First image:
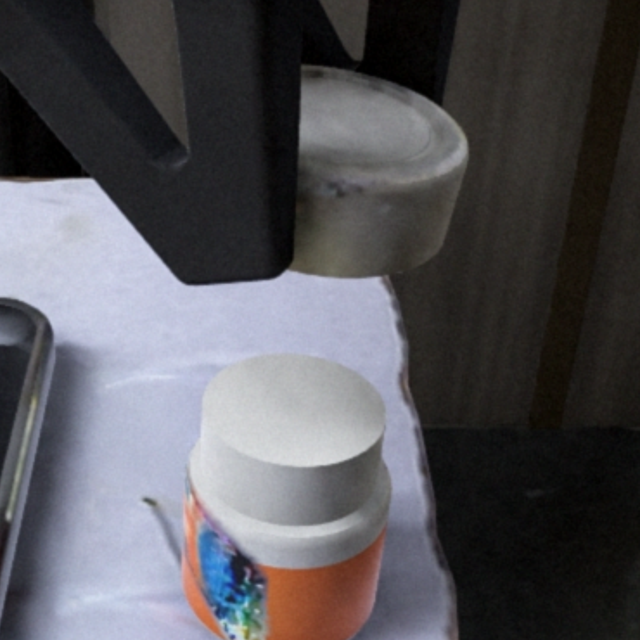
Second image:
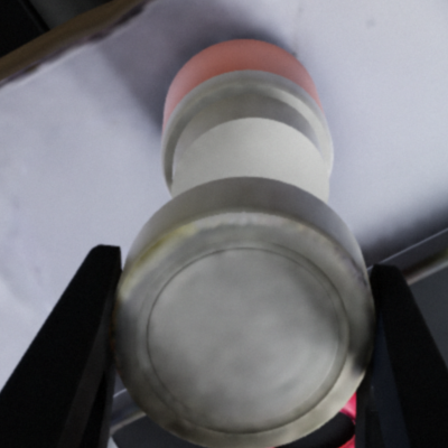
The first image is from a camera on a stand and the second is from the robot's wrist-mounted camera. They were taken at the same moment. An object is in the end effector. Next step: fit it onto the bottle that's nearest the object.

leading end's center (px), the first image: (311, 210)
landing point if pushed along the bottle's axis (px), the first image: (300, 399)
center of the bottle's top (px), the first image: (293, 406)
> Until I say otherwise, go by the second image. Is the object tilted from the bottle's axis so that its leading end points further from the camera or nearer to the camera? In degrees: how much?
5.8° further
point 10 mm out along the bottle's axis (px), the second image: (254, 224)
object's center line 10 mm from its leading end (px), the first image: (326, 134)
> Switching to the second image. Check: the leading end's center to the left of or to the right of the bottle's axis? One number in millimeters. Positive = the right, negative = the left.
-1.9
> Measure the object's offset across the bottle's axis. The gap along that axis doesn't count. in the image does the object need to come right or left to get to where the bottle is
right
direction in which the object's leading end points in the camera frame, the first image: [-0.09, 0.83, 0.55]
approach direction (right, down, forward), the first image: [0.02, 0.83, 0.55]
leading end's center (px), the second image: (244, 293)
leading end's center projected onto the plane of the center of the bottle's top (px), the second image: (239, 192)
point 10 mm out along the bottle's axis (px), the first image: (296, 345)
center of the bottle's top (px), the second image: (251, 192)
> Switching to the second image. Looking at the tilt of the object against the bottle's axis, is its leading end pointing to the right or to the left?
right
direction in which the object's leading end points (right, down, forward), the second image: [-0.04, -0.35, 0.94]
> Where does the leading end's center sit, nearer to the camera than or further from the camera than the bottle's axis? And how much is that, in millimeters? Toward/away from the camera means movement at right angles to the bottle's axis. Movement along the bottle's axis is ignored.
0.3 mm nearer
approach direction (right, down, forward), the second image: [-0.09, -0.44, 0.89]
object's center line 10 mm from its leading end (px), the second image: (242, 331)
